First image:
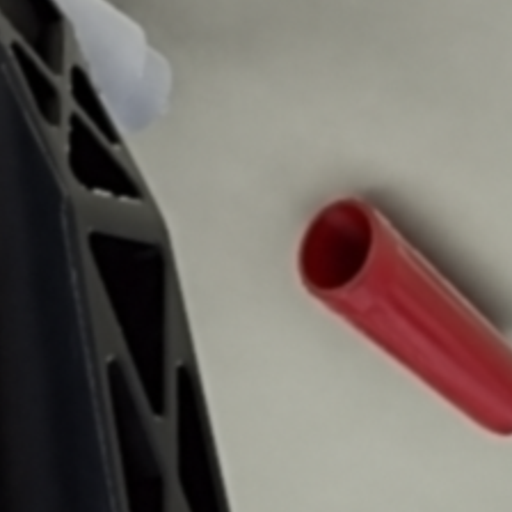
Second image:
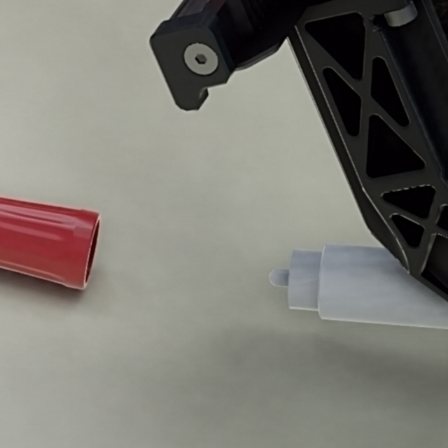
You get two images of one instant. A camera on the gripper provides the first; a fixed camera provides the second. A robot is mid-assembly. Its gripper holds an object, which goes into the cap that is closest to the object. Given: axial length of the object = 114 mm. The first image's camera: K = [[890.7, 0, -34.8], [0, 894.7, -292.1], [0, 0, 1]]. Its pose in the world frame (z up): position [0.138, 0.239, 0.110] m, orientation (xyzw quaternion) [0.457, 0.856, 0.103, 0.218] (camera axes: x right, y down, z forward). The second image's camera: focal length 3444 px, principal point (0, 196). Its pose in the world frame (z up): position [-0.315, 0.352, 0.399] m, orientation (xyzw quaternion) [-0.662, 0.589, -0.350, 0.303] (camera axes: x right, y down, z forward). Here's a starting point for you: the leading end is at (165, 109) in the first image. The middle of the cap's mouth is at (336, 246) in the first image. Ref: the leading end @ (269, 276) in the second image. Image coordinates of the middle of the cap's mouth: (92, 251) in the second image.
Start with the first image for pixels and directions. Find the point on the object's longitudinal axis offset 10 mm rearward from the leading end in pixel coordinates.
(113, 72)

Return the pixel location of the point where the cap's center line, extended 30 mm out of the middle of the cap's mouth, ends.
(187, 115)

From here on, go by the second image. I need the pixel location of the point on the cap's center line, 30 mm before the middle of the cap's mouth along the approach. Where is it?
(243, 283)

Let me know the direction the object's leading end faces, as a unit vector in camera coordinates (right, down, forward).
[-0.97, -0.07, 0.22]

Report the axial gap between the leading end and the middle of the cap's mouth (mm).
35 mm

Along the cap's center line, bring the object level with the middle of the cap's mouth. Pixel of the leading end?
(93, 239)

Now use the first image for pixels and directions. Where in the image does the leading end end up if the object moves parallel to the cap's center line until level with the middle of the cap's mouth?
(342, 265)

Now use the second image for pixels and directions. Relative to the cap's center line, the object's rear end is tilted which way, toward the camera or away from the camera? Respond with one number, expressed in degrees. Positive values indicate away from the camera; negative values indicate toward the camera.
-6

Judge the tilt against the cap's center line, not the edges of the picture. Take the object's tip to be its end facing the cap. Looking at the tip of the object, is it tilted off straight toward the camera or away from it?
Away

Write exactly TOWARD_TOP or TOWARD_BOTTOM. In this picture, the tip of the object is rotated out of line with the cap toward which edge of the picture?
TOWARD_BOTTOM

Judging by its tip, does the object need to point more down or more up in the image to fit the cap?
up

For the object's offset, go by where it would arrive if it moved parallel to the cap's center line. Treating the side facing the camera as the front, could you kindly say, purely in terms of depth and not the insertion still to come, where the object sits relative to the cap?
In front of it

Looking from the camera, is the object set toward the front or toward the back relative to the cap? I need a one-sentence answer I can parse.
It is set toward the front.

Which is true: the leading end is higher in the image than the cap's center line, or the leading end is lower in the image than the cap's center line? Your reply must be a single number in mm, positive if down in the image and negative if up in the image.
-2

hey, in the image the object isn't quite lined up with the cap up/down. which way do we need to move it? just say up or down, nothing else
down
